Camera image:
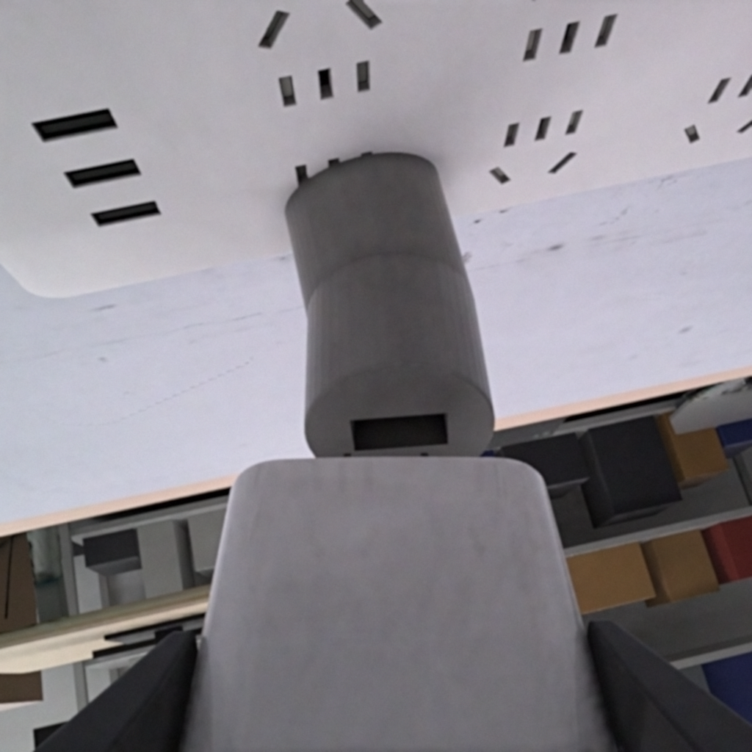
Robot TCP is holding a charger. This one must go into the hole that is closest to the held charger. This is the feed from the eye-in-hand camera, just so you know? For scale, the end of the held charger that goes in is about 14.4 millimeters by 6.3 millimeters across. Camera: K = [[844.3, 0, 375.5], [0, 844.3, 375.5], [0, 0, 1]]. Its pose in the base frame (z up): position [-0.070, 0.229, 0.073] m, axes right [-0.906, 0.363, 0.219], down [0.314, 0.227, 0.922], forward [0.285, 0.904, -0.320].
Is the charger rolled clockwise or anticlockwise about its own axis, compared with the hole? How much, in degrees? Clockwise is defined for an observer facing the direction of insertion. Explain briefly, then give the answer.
Across its leading end, its midline runs from (344, 459) to (427, 459)
Matched to the hole, that would run from (344, 462) to (427, 456)
So it's rolled about 5° clockwise
So: Clockwise, 5°
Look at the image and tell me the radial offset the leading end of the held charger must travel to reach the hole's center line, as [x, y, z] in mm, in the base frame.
[-3.8, -1.7, -0.9]
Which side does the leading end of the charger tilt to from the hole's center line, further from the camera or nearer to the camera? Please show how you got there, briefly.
If it were straight, the charger would be seen about 52° from end-on
It's seen about 39° from end-on
Its rear end leans 52 - 39 = 13° nearer to the camera, so its leading end points further from the camera
So: Further
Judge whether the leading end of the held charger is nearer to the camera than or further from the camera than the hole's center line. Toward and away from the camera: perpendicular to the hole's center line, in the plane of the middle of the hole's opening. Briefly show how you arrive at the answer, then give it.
Leading end at (385, 459), hole at (399, 432)
Gap along the axis ≈ 3.3 mm
Pushed straight in, it lands at (384, 444)
Its miss has a component of 11.6 px further from the camera
Scale that way ≈ 3.63 px/mm
Offset = 11.6 / 3.63 = 3.2 mm
So: Further
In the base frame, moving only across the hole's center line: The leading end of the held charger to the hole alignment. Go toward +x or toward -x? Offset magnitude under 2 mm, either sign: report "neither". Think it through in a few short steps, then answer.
Move to the right ≈ 2.8 mm, along [-0.93, 0.34, 0.17]
Move further from the camera ≈ -3.2 mm, along [0.37, 0.83, 0.41]
x: 2.8 × -0.93 + -3.2 × 0.37 = -3.8 mm
So: -x
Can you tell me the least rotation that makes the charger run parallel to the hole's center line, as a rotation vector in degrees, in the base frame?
[-13, 4, 2]
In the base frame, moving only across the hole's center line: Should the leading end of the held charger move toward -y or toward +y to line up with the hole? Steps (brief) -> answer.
Move to the right ≈ 2.8 mm, along [-0.93, 0.34, 0.17]
Move further from the camera ≈ -3.2 mm, along [0.37, 0.83, 0.41]
y: 2.8 × 0.34 + -3.2 × 0.83 = -1.7 mm
So: -y
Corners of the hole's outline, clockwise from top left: (349, 419), (447, 412), (448, 444), (354, 451)
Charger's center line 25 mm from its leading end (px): (388, 565)
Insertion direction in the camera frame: [-0.03, -0.72, 0.69]
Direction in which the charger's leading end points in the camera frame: [-0.01, -0.55, 0.84]
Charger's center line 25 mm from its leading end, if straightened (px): (392, 589)
